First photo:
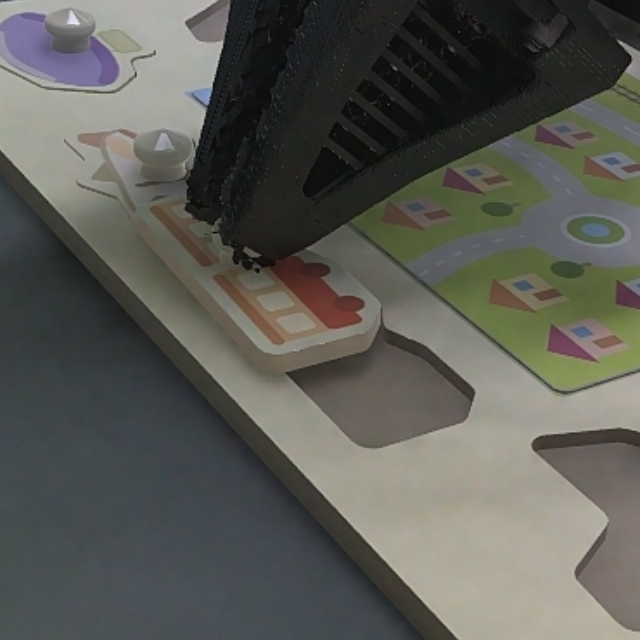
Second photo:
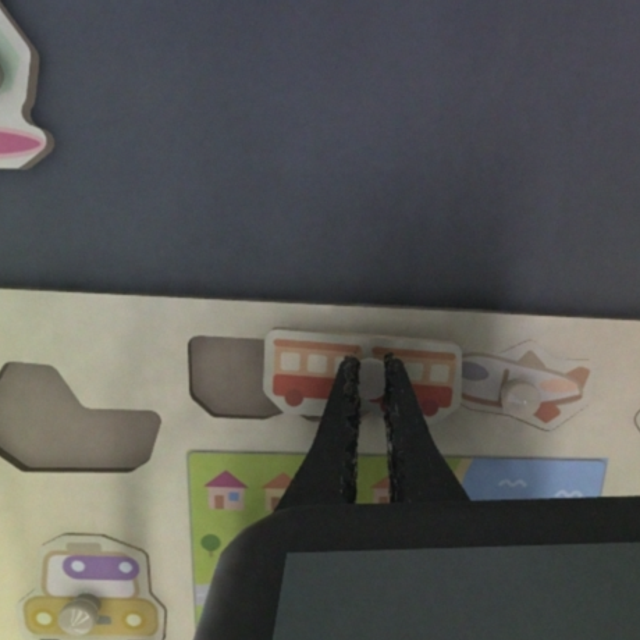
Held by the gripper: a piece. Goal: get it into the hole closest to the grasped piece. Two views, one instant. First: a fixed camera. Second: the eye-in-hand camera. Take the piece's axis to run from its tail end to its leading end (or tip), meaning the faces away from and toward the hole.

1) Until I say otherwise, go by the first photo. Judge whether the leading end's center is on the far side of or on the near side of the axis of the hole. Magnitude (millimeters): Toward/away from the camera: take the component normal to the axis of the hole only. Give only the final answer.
19 mm to the far side
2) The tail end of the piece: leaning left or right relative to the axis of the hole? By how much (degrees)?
1° left
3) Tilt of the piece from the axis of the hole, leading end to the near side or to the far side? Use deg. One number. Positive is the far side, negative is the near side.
1
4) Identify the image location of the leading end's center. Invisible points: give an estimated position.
(257, 277)
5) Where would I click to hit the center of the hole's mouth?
(340, 342)
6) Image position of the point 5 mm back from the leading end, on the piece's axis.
(257, 255)
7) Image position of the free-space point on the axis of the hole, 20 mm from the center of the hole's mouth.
(346, 246)
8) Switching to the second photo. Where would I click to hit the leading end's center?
(364, 375)
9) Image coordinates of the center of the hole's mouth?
(287, 381)
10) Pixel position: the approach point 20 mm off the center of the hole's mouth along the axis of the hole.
(277, 405)
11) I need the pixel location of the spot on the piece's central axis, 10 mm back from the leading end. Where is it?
(365, 385)
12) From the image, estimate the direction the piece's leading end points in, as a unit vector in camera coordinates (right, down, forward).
[-0.05, -0.22, 0.97]
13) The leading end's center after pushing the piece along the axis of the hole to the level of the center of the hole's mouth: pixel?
(364, 373)
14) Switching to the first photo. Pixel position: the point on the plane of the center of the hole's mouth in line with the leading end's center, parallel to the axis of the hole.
(256, 286)
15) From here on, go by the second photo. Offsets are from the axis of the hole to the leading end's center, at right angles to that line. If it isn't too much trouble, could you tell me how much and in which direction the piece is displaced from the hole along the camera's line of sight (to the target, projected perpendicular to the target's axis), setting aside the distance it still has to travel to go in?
8 mm toward the camera
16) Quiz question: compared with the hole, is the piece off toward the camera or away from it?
Toward it
